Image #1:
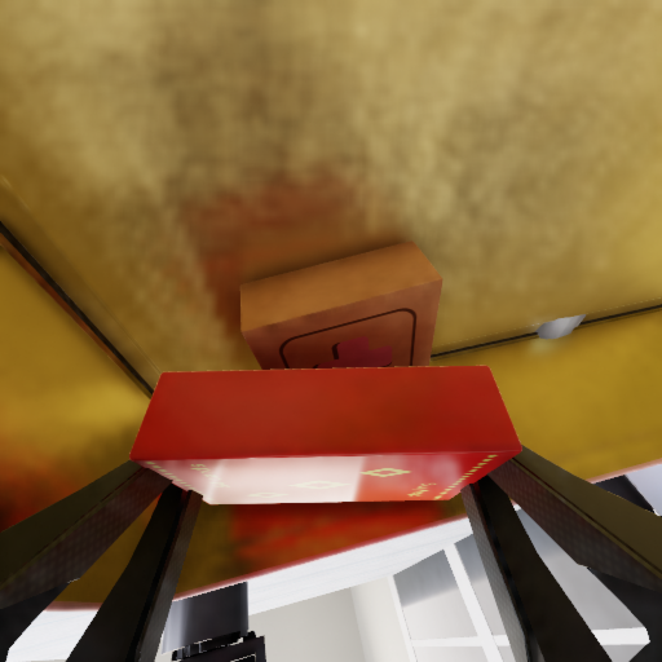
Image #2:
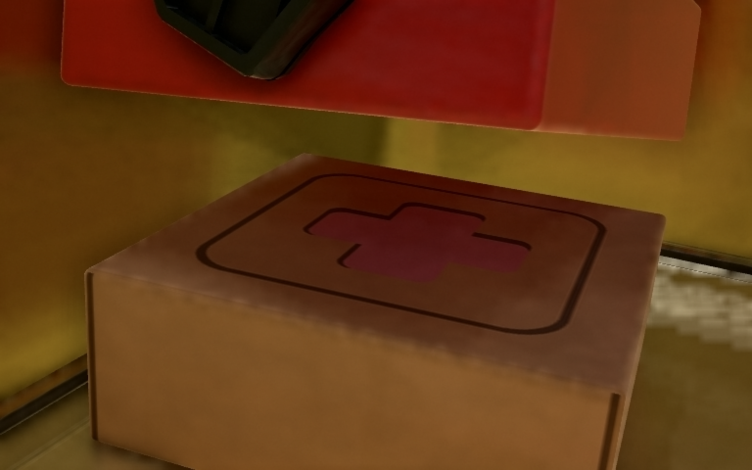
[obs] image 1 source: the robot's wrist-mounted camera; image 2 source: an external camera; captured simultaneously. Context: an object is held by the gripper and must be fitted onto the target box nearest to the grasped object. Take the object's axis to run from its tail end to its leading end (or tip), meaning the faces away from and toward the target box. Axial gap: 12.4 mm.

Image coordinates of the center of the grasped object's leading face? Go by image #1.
[327, 410]

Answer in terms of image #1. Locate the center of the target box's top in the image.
[353, 366]

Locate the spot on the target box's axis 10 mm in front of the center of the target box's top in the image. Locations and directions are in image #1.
[361, 390]

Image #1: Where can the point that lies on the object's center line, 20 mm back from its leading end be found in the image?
[328, 477]

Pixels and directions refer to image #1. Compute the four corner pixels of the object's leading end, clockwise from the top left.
[160, 370], [490, 363], [436, 437], [221, 441]

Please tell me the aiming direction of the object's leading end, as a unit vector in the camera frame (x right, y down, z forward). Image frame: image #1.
[-0.02, -0.78, 0.63]

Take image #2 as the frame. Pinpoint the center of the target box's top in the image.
[417, 235]

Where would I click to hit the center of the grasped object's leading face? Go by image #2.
[434, 118]

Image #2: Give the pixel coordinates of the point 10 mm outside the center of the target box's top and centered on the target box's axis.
[424, 160]

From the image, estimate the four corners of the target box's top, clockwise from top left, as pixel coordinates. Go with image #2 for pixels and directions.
[76, 267], [300, 147], [670, 212], [630, 397]

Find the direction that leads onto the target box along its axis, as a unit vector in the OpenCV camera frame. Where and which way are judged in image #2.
[-0.08, 0.93, 0.35]

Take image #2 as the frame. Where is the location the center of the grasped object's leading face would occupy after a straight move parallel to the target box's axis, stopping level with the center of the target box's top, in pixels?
[426, 204]

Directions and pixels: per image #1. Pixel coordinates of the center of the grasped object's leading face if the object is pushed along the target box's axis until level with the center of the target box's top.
[320, 380]

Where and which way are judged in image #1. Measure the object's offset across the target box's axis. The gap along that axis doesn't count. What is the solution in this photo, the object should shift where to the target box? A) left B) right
B

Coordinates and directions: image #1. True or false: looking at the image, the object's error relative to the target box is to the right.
False

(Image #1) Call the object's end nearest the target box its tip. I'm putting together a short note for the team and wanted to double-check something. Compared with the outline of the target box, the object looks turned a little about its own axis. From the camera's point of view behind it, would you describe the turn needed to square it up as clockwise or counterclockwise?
Counterclockwise

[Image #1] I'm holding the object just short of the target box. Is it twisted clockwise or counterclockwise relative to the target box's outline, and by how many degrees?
Clockwise, 7.4 degrees.

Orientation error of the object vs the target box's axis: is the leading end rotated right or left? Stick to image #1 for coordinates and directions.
right

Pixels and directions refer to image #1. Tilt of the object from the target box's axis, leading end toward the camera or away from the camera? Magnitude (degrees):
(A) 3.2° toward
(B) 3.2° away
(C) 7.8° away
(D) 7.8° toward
A

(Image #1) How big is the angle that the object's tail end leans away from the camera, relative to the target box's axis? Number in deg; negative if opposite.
3.2

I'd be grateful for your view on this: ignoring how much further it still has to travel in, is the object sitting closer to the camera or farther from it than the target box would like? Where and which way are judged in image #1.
farther

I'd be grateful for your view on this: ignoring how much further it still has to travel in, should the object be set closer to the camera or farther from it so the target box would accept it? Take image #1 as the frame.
closer

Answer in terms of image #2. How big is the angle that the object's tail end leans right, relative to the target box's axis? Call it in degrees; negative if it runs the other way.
0.0

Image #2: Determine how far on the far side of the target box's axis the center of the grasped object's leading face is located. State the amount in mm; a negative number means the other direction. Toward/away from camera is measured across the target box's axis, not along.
12.9
